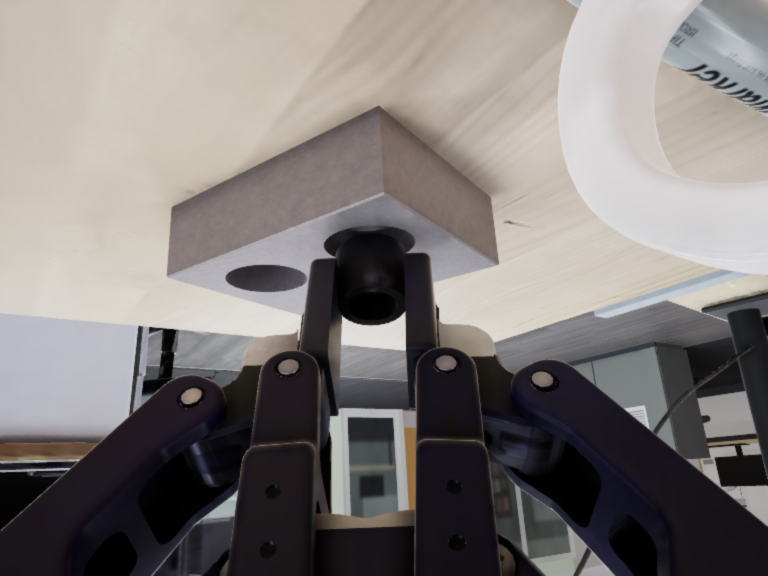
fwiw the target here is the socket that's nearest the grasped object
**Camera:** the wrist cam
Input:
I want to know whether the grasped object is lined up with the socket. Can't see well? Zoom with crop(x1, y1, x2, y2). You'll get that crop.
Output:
crop(270, 160, 450, 340)
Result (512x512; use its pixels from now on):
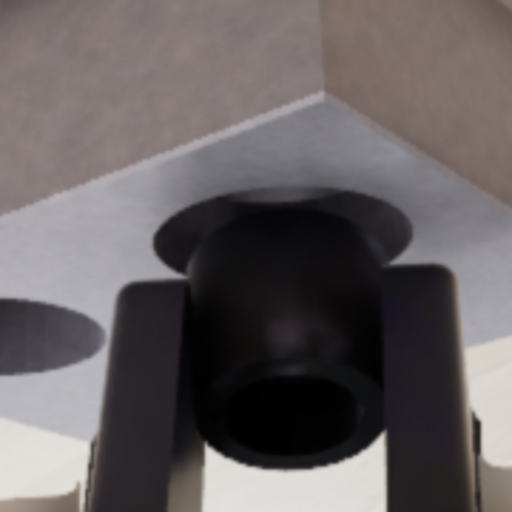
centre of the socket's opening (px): [283, 241]
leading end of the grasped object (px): [288, 277]
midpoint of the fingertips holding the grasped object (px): [291, 359]
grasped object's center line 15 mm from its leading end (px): [291, 399]
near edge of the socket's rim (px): [280, 185]
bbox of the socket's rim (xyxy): [152, 186, 412, 289]
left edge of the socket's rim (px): [152, 247]
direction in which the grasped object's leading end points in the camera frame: [-0.03, -0.79, 0.61]
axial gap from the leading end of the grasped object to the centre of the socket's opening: 3.6 mm
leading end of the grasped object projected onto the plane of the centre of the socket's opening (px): [286, 243]
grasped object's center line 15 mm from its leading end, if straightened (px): [295, 421]
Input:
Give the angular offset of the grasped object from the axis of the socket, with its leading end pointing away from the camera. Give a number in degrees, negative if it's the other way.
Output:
+18.6
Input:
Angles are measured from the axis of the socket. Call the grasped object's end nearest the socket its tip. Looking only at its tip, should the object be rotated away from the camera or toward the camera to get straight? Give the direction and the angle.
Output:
Toward the camera, 18.6°
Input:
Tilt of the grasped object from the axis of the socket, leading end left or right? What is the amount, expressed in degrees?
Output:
right, 1.3°
